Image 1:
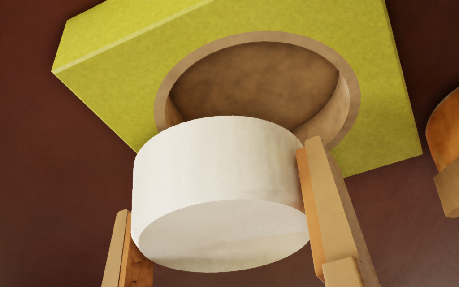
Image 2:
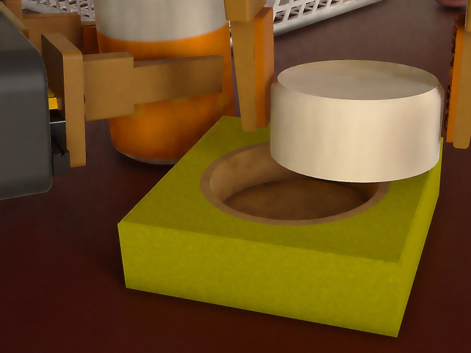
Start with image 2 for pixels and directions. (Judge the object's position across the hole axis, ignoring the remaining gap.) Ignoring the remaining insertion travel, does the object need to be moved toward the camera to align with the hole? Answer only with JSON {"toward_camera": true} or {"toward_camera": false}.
{"toward_camera": true}
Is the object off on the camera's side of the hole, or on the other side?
the other side
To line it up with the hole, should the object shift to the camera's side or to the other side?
the camera's side
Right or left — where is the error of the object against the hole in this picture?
Right
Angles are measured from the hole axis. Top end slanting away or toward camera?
away
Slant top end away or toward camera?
toward
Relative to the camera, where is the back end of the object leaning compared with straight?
Away from the camera
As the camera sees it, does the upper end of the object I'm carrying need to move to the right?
No
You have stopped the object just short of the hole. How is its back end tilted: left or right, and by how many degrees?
Right, 2°
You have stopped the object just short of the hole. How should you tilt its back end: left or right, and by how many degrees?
Left, 2°
